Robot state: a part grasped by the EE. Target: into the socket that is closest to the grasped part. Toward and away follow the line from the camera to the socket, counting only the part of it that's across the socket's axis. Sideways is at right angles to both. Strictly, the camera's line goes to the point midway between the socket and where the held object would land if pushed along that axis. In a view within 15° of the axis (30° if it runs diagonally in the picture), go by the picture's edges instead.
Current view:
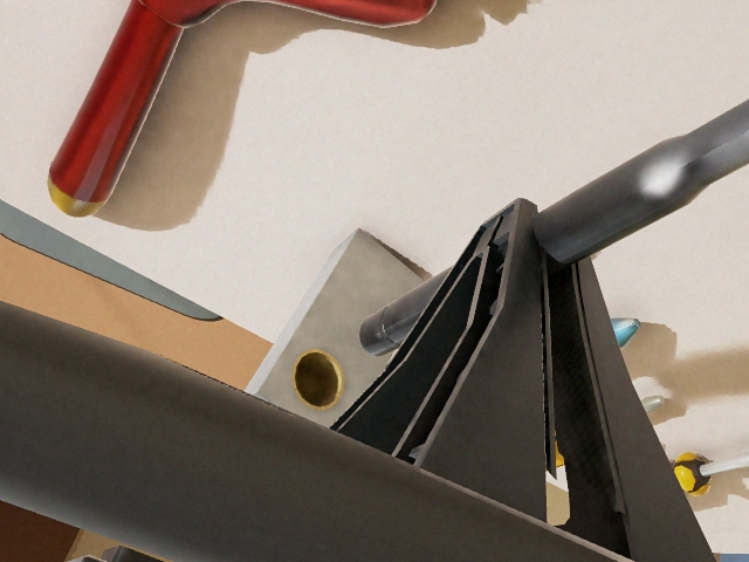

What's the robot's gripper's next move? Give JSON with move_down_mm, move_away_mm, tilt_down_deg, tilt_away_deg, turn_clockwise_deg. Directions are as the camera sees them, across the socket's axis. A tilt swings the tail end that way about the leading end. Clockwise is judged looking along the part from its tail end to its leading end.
{"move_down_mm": 1.2, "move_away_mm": -2.7, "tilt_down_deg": -3, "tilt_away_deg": 9, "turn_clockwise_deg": 0}
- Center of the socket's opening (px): (318, 379)
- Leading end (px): (375, 336)
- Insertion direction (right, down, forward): [-0.52, 0.40, 0.75]
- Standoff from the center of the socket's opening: 29 mm
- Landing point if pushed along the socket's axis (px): (322, 371)
